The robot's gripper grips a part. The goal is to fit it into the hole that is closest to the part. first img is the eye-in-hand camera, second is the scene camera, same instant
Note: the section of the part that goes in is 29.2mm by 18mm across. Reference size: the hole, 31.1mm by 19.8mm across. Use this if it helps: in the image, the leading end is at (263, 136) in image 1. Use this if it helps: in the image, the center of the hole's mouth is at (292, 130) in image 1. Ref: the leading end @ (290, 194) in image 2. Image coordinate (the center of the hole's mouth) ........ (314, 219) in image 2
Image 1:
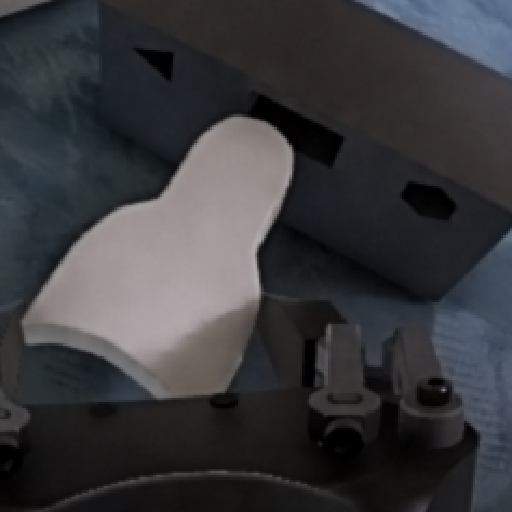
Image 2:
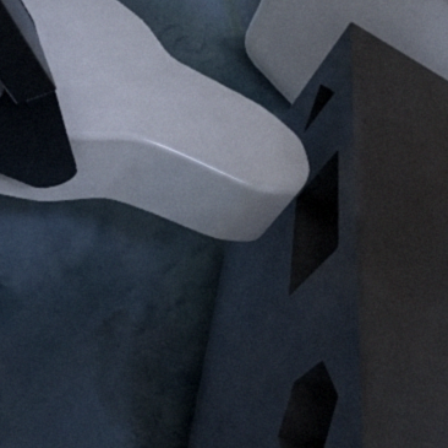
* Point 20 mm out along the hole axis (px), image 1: (262, 181)
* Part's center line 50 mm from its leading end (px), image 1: (178, 270)
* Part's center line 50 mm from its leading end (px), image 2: (83, 92)
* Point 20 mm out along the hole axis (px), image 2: (236, 184)
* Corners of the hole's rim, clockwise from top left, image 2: (338, 148), (338, 247), (288, 296), (296, 198)
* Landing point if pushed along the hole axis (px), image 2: (311, 203)
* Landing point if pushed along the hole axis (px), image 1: (271, 122)
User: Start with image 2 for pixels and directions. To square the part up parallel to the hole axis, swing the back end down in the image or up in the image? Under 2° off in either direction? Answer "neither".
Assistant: neither
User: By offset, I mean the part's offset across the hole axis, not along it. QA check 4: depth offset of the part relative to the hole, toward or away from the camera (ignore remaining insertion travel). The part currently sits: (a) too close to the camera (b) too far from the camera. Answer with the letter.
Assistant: b
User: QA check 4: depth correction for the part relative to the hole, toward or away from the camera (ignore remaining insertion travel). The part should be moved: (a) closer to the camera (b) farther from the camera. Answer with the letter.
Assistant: a
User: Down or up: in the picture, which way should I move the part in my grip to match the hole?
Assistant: down
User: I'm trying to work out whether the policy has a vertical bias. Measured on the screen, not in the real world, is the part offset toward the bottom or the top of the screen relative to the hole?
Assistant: Top
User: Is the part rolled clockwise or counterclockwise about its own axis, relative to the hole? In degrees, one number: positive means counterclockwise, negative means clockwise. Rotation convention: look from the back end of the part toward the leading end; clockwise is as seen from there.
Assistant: 1
